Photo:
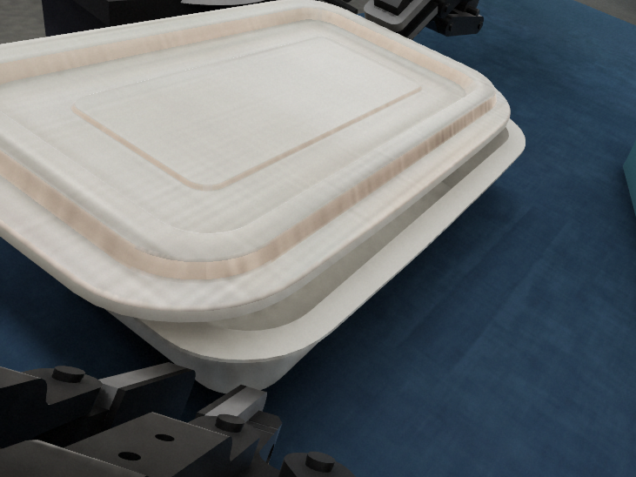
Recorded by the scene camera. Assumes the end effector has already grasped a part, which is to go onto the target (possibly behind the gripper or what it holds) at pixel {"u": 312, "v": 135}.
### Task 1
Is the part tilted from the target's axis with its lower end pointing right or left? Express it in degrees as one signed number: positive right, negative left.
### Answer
-1

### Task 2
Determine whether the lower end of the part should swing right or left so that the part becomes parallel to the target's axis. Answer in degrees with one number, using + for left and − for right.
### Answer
-1

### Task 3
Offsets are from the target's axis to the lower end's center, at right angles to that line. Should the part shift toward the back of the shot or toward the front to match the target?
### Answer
Toward the back

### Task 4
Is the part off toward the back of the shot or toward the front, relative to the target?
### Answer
Toward the front

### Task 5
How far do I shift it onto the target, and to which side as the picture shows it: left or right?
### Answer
13.0 mm to the right

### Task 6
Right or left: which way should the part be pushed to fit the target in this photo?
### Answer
It should be pushed to the right.
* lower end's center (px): [279, 102]
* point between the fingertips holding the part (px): [388, 23]
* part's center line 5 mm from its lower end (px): [281, 90]
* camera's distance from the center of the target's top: 21.4 cm
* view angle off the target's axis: 58°
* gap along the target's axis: 12.7 mm
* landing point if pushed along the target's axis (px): [276, 132]
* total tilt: 1°
